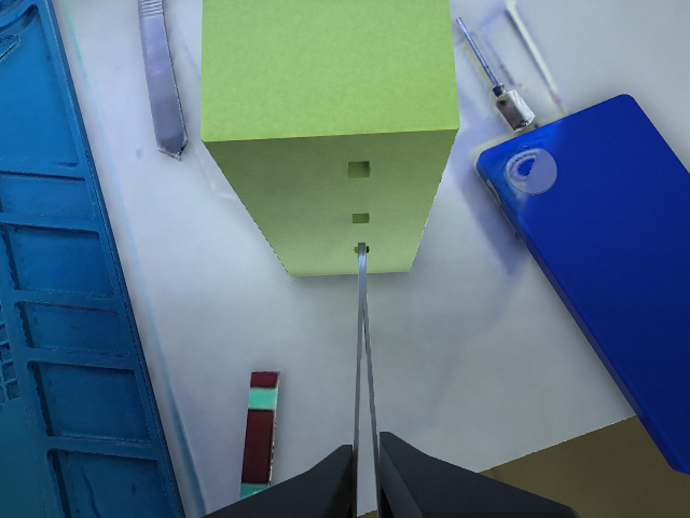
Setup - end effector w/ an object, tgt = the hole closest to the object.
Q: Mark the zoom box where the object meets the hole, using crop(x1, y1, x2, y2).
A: crop(250, 140, 450, 340)
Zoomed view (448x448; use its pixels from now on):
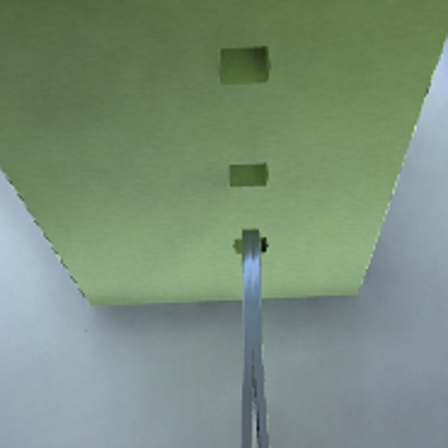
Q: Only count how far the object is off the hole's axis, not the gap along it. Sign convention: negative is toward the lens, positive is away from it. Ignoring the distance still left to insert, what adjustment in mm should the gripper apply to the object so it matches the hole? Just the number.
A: 1.8
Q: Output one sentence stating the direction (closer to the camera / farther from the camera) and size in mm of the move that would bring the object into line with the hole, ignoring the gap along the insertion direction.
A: Move it 1.8 mm farther from the camera.
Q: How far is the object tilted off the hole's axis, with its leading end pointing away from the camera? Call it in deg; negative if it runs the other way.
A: 7.6
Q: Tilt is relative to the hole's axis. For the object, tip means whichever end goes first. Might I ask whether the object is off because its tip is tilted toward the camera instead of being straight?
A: No
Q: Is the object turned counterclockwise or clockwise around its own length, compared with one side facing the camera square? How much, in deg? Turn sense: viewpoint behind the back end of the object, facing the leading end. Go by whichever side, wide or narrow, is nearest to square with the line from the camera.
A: counterclockwise, 0.1°
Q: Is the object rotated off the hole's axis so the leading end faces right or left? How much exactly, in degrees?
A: right, 1.2°
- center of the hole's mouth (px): [247, 175]
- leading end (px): [250, 233]
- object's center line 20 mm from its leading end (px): [254, 388]
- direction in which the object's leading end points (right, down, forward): [-0.01, -0.94, 0.35]
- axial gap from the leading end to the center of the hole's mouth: 8.0 mm
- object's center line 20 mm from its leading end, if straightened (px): [257, 393]
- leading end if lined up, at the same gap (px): [250, 236]
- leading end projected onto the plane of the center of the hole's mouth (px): [247, 171]
